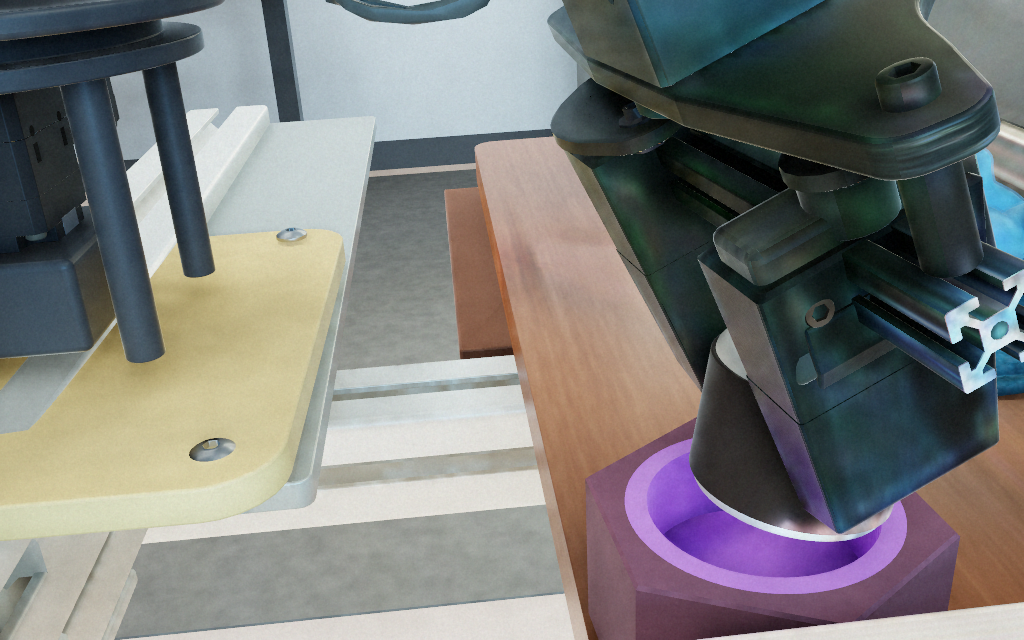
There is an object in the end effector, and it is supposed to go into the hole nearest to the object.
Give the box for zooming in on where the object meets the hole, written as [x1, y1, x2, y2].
[534, 150, 1024, 640]
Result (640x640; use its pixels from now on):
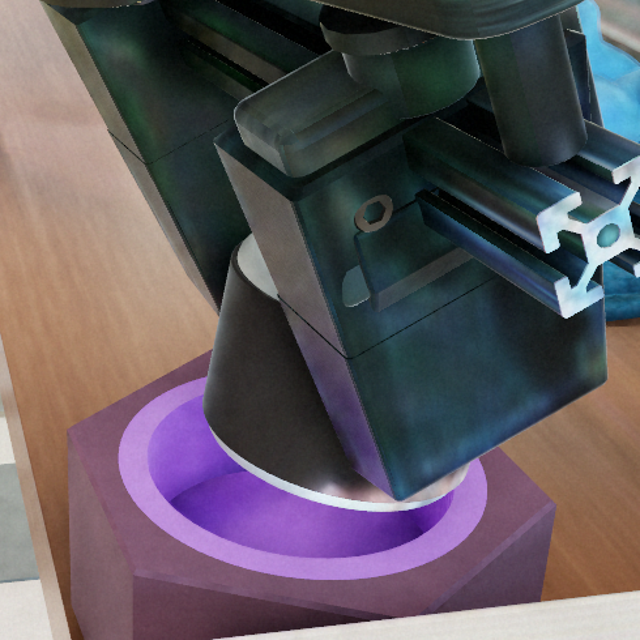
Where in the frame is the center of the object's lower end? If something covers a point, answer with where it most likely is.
[328, 444]
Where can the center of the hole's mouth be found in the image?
[296, 460]
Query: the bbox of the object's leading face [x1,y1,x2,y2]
[205, 383, 456, 517]
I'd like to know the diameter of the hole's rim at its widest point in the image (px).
309
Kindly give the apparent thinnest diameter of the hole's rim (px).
173
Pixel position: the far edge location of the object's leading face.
[329, 389]
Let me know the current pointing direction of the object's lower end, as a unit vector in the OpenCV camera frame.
[-0.11, 0.93, 0.36]
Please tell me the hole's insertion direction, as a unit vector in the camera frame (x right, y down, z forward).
[0.05, 0.91, 0.41]
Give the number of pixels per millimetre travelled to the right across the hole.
8.1
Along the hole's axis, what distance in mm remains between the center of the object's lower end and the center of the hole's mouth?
4.1 mm
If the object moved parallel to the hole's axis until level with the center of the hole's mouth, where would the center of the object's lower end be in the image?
[326, 472]
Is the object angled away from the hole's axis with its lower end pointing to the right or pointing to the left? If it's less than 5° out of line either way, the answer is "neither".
Left
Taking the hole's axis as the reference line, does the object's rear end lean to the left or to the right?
Right
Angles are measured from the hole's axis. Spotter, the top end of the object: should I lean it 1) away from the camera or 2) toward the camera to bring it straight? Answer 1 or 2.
2
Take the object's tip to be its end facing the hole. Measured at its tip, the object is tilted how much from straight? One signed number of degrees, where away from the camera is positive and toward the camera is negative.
-5°
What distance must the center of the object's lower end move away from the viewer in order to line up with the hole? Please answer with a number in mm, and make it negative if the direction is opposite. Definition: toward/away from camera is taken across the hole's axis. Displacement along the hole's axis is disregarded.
1.7
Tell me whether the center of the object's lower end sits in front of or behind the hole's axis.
In front
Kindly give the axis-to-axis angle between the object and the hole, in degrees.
10
